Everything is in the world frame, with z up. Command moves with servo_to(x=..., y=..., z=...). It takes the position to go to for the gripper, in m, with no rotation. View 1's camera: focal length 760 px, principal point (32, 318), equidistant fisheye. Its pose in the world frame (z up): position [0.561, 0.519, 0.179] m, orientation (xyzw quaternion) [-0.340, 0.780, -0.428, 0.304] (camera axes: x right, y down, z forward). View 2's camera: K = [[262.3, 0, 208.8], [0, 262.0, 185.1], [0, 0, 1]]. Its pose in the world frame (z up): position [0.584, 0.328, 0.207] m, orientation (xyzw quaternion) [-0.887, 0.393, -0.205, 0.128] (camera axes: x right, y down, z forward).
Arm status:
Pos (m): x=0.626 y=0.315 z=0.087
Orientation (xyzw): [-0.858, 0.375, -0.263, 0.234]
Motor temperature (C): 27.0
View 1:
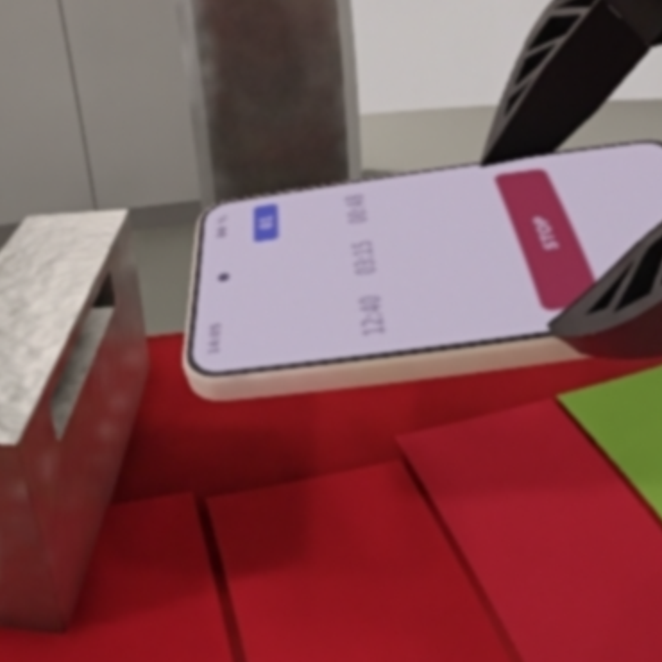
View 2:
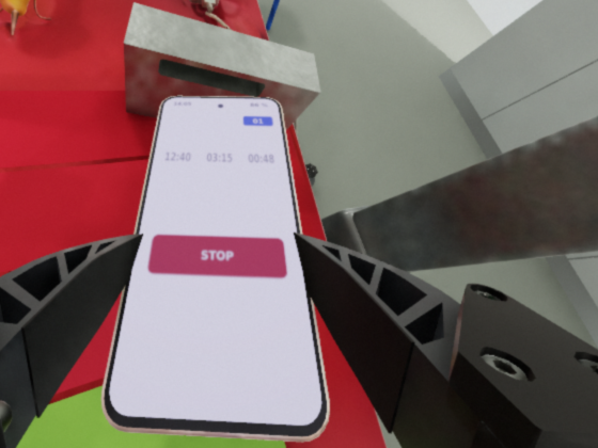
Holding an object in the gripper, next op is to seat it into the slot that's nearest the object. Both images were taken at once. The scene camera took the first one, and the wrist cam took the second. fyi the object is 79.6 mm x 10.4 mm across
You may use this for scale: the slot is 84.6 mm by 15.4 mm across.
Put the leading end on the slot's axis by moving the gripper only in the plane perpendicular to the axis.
servo_to(x=0.625, y=0.317, z=0.071)
